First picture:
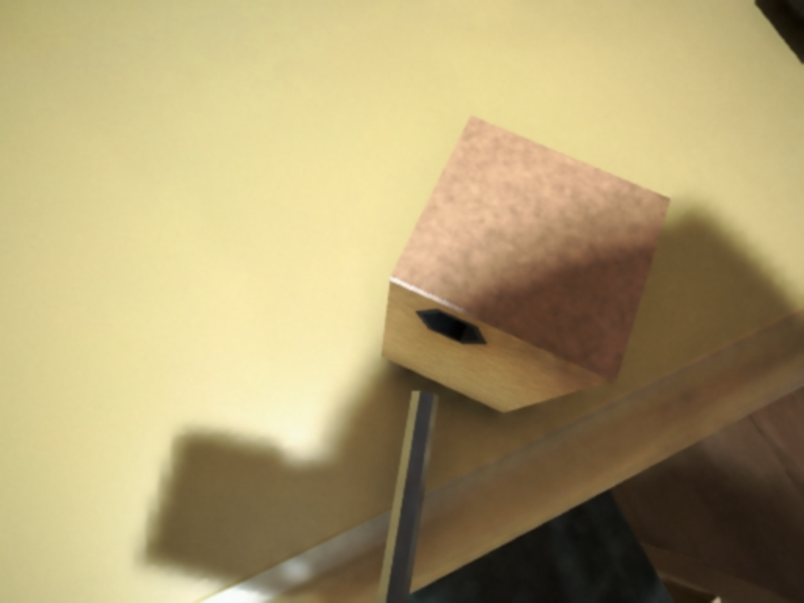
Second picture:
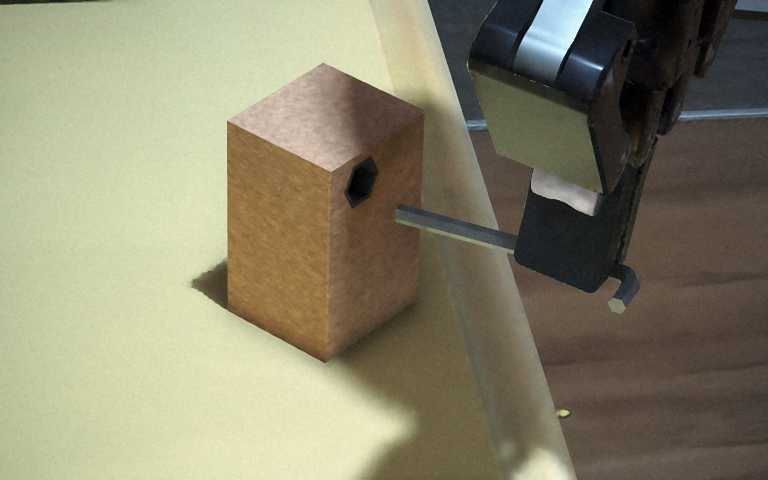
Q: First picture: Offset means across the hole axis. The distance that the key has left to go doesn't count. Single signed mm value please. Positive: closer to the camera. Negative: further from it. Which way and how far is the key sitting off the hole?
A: -4.2
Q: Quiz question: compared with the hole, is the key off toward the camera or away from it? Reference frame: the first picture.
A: Away from it
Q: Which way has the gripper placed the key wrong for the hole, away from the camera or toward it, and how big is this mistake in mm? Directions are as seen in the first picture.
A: Away from the camera, 4.2 mm.
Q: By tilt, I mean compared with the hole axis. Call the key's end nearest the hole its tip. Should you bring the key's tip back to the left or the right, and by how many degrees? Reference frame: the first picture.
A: The right, 14.2°
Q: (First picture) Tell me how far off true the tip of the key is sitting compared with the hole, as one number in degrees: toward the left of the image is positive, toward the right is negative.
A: 14.2°
